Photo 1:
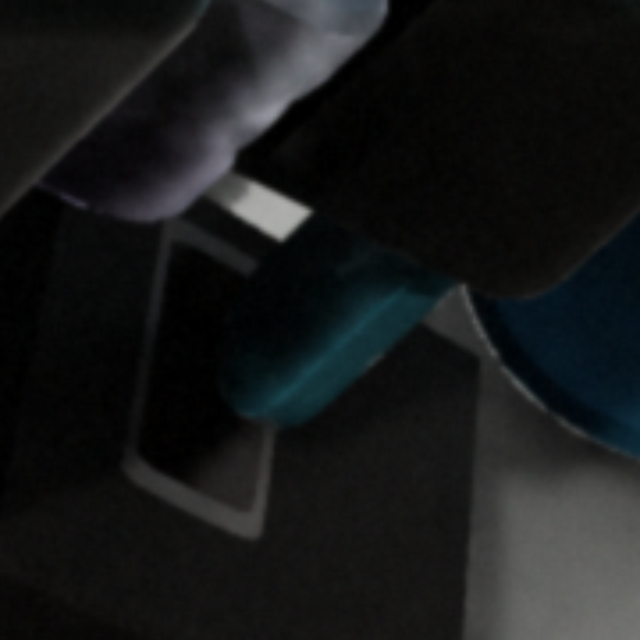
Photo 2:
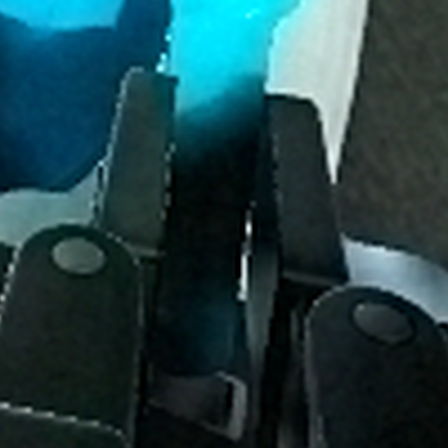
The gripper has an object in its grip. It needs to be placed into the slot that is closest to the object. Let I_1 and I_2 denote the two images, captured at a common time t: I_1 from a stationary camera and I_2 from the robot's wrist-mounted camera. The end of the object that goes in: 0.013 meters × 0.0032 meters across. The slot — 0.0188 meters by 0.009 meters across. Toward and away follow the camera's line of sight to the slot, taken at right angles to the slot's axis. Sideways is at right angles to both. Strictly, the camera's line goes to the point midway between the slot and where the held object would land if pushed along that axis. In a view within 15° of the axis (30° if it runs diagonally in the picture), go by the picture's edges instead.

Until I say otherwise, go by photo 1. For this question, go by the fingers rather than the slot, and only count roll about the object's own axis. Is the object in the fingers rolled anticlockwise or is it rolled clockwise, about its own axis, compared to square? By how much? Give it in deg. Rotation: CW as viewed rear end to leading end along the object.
1° clockwise
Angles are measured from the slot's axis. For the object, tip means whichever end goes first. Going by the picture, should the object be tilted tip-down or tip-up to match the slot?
tip-up
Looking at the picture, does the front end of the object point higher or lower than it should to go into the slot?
lower
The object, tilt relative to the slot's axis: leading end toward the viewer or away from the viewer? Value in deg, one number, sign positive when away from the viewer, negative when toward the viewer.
-8
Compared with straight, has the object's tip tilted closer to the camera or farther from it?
Closer to the camera.
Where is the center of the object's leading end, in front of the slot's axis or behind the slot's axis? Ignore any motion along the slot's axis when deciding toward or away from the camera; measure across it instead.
In front
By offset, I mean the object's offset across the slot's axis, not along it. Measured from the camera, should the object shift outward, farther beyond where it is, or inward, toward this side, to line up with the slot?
Outward
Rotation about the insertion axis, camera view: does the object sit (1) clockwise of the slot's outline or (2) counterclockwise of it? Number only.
2
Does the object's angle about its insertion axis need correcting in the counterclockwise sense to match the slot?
No.
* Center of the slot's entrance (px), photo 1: [211, 373]
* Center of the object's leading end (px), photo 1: [233, 387]
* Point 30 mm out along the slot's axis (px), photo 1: [527, 142]
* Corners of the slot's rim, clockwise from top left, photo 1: [172, 233], [281, 295], [252, 520], [134, 460]
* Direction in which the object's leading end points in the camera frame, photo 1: [-0.72, 0.61, 0.32]
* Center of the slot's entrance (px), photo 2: [167, 379]
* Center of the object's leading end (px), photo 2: [181, 371]
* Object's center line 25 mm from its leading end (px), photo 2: [199, 215]
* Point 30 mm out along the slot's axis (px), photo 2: [225, 200]
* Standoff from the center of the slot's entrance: 1.4 mm
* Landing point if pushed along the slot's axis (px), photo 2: [178, 379]
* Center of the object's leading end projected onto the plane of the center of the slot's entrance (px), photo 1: [219, 397]
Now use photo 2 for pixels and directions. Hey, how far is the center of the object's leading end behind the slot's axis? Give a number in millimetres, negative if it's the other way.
+0.9
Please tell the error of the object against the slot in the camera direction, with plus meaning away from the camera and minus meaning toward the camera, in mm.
+0.9 mm
